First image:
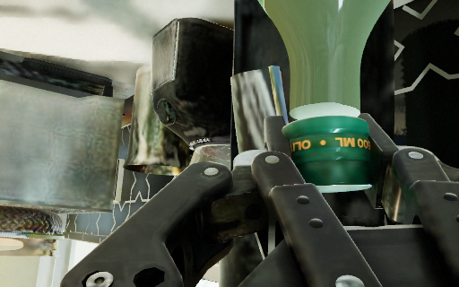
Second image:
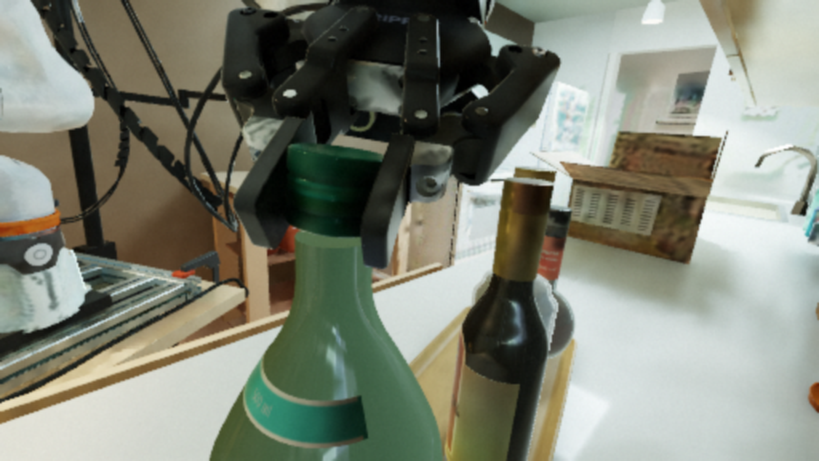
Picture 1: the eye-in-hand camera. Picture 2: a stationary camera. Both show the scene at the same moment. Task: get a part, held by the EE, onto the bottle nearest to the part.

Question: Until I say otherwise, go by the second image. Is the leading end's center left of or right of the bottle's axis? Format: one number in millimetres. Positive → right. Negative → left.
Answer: -0.1
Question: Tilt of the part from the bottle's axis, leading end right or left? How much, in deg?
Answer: 4 deg left
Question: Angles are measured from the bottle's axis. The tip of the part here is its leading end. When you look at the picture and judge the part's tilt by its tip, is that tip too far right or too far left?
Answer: The tip is too far left.
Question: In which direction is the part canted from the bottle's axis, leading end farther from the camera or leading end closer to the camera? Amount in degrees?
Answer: 2 deg farther
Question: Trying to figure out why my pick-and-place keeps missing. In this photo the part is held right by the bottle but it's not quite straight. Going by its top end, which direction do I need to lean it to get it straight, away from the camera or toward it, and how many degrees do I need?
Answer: Away from the camera, 2°
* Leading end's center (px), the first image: (323, 125)
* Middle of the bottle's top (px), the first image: (324, 113)
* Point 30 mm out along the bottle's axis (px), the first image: (323, 196)
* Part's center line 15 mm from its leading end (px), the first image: (326, 166)
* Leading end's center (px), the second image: (334, 222)
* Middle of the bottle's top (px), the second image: (335, 235)
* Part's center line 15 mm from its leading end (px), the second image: (339, 177)
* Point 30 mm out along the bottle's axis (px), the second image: (336, 141)
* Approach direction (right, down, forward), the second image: [-0.07, 0.96, 0.27]
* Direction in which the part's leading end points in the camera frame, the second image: [-0.15, 0.95, 0.29]
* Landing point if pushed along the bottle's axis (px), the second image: (334, 235)
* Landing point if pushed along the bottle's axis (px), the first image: (323, 114)
